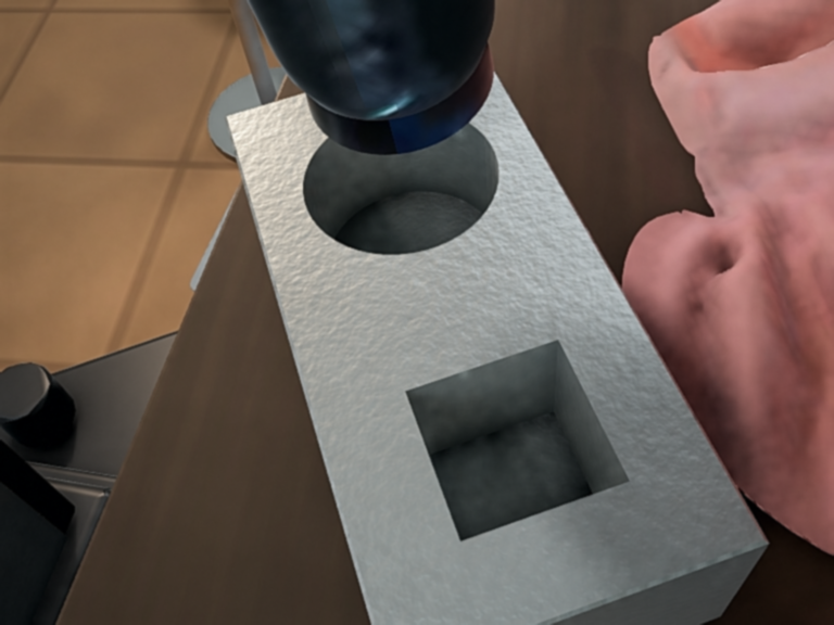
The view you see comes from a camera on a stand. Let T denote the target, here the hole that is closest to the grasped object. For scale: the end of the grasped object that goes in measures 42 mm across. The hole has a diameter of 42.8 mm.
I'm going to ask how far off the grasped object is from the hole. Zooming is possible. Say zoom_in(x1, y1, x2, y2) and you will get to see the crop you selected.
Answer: zoom_in(150, 40, 520, 410)
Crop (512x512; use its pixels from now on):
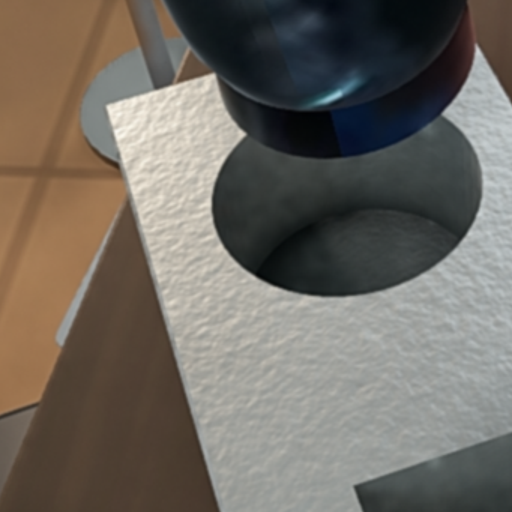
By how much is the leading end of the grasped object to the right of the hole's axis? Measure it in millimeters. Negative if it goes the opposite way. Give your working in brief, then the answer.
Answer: Lower end at (346, 59), hole at (346, 188)
Gap along the axis ≈ 23.5 mm
Pushed straight in, it lands at (363, 174)
Its miss has a component of 19.4 px right
Scale that way ≈ 6.34 px/mm
Offset = 19.4 / 6.34 = 3.1 mm
Final answer: 3.1
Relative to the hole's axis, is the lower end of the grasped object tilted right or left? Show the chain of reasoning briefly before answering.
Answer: Lower end at (346, 59)
10 mm back along its center line: (332, 8)
If it were straight, that would be at (338, 3)
The difference has a component of 6.2 px left
At about 7.37 px/mm, that's 6.2 / 7.37 = 0.8 mm
Its back end leans asin(0.8 / 10) = 5° that way, so its lower end points right
Final answer: right
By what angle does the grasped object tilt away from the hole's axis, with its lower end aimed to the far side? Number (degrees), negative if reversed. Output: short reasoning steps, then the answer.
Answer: If it were straight, the grasped object would be seen about 49° from end-on
It's seen about 44° from end-on
Its back end leans 49 - 44 = 5° to the near side, so its lower end points to the far side
Final answer: 5
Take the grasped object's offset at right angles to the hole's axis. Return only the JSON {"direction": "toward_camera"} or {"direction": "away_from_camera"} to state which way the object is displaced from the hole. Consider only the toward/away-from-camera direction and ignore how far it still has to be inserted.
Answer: {"direction": "away_from_camera"}
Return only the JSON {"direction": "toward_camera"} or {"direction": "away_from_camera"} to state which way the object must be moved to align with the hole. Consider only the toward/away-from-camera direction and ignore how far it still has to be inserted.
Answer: {"direction": "toward_camera"}
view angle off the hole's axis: 43°
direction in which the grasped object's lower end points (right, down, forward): [0.17, 0.47, 0.86]
